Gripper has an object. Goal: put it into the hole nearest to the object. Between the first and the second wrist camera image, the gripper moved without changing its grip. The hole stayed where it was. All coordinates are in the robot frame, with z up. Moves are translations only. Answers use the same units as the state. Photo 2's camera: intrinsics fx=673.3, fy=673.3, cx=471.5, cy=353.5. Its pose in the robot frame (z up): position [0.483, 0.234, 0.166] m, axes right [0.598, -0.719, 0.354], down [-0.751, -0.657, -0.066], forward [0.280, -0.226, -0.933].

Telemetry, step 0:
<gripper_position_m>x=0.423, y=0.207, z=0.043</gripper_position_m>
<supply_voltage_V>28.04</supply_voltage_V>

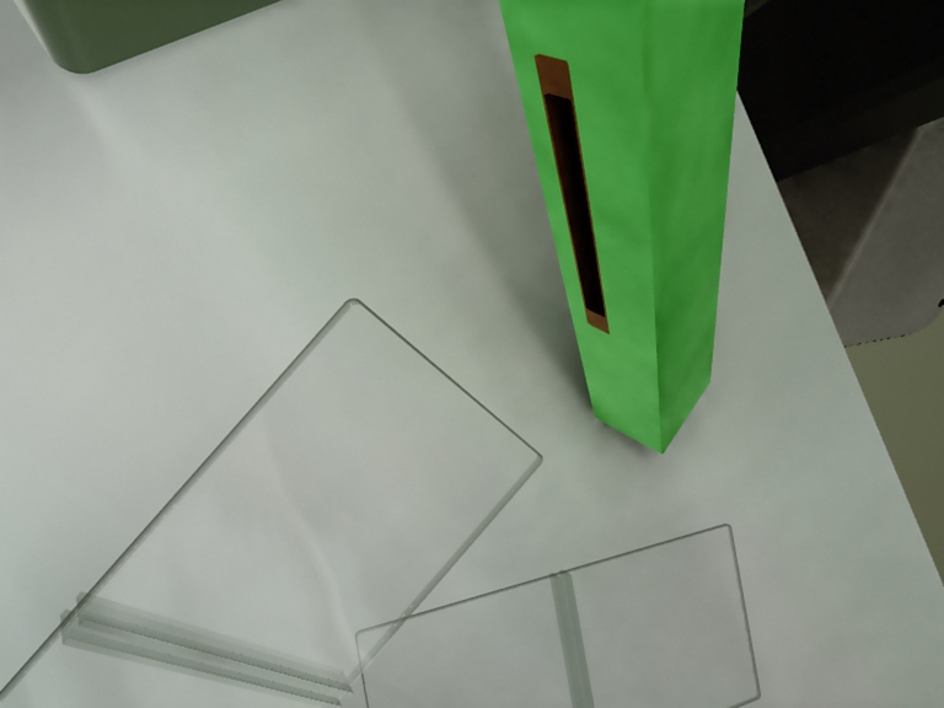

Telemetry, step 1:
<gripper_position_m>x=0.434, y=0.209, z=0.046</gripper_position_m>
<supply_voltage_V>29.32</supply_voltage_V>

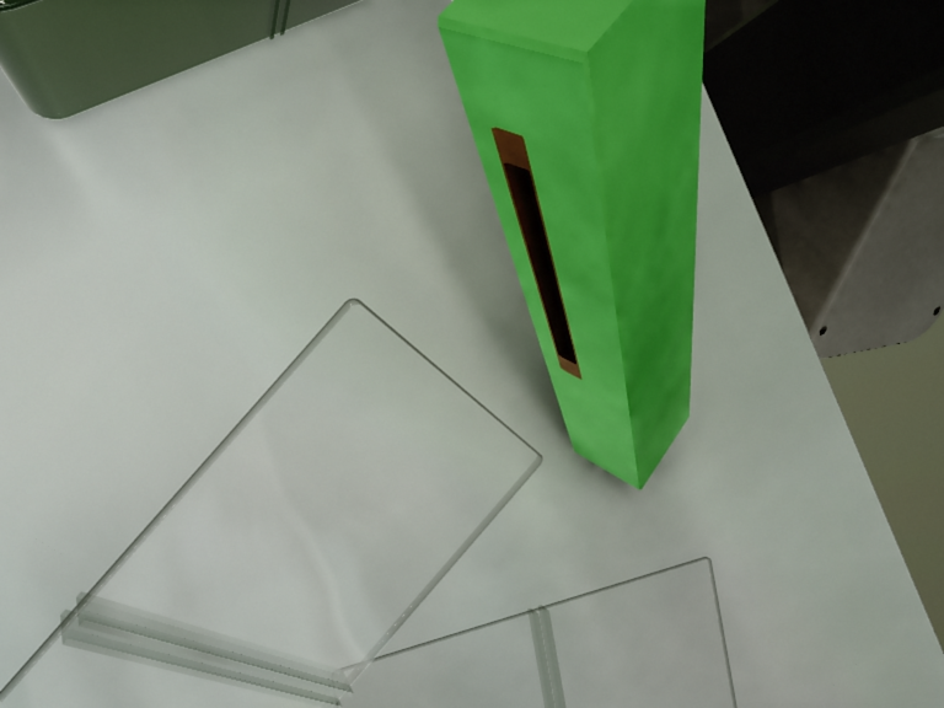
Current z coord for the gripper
0.046 m
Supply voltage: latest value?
29.32 V
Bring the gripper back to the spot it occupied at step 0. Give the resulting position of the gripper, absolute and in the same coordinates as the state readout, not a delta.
x=0.423, y=0.207, z=0.043
